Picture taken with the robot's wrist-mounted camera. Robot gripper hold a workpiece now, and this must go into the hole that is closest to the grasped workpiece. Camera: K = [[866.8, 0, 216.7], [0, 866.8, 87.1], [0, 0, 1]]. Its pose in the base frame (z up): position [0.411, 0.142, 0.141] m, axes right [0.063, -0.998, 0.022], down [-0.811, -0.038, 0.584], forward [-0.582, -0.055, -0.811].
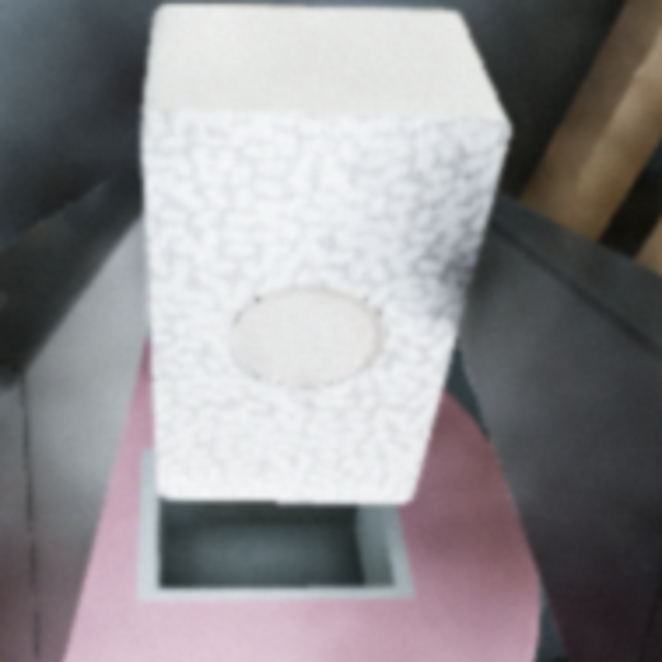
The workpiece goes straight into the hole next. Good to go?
Not yet. Twist the workpiece 2 deg counterclockwise, as seen from its rear end. Shift the workpiece 2.3 mm closer to the camera. Then slide it straight in.
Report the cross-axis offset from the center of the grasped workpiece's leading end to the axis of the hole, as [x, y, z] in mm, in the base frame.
[0.0, 0.5, 2.3]
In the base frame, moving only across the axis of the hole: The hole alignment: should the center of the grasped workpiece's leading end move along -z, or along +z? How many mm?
+z, 2.3 mm
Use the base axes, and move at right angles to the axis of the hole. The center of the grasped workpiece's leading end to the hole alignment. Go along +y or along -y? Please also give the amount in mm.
+y, 0.5 mm
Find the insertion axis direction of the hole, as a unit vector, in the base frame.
[-1.00, -0.04, 0.00]
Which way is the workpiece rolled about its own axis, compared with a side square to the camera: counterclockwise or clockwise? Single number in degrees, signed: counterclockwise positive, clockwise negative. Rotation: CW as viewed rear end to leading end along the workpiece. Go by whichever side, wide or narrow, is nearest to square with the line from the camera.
8
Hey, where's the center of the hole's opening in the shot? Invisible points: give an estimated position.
[270, 518]
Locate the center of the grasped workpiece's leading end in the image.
[279, 436]
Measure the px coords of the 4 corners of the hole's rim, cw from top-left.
[158, 457], [372, 456], [395, 587], [153, 589]
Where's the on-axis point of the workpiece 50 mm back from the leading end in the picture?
[305, 193]
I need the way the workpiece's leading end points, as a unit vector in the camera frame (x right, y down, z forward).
[-0.02, 0.81, 0.58]
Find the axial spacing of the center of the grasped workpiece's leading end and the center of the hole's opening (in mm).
19.6 mm
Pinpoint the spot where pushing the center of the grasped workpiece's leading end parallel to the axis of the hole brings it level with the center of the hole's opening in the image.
[272, 504]
